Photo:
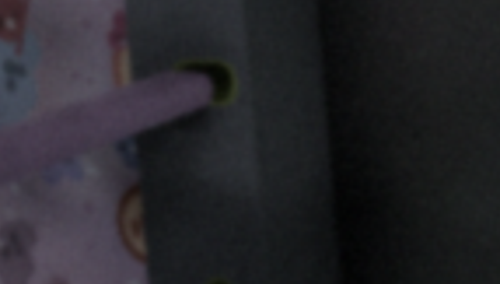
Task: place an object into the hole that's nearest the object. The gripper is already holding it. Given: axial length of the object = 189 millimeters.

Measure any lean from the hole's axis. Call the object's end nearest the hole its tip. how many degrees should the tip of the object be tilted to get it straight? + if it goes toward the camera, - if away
-2.5°
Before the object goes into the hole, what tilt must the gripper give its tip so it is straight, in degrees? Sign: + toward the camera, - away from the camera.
-2.5°
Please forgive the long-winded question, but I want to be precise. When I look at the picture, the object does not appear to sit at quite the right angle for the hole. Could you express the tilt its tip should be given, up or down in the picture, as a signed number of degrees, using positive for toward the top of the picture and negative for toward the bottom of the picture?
-1.7°
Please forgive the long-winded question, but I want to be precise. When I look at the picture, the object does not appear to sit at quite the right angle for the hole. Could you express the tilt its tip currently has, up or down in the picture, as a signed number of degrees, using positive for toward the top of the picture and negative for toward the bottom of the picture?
+1.7°
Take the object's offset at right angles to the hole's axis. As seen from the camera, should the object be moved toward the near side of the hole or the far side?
near
